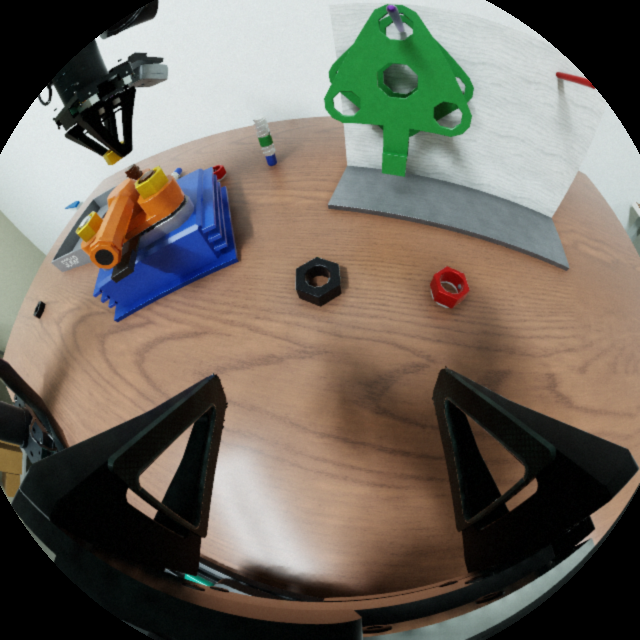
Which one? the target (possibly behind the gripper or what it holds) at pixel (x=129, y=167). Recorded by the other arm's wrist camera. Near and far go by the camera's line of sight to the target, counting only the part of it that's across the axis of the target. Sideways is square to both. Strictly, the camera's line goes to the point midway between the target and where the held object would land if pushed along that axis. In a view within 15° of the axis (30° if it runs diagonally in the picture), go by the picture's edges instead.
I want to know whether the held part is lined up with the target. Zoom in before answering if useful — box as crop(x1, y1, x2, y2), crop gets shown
crop(70, 110, 170, 210)
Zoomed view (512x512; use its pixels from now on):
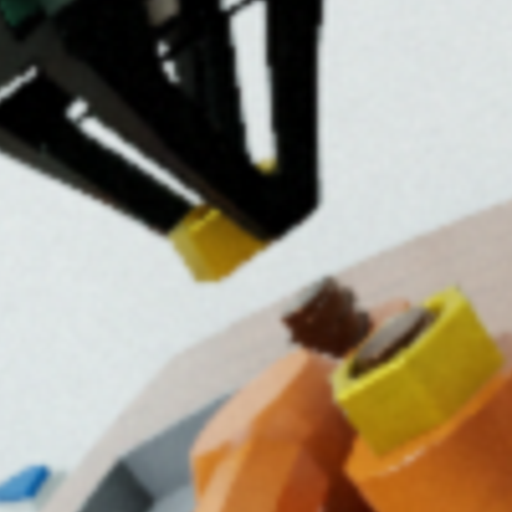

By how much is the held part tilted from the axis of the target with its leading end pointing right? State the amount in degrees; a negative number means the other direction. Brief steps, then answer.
Leading end at (255, 243)
10 mm back along its center line: (236, 211)
If it were straight, that would be at (235, 212)
The difference has a component of 1.0 px right
At about 4.41 px/mm, that's 1.0 / 4.41 = 0.2 mm
Its top leans asin(0.2 / 10) = 1° that way, so its leading end points left
So: -1
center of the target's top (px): (305, 295)
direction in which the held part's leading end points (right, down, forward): [0.07, 0.41, 0.91]
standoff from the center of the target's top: 20.1 mm
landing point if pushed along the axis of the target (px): (295, 303)
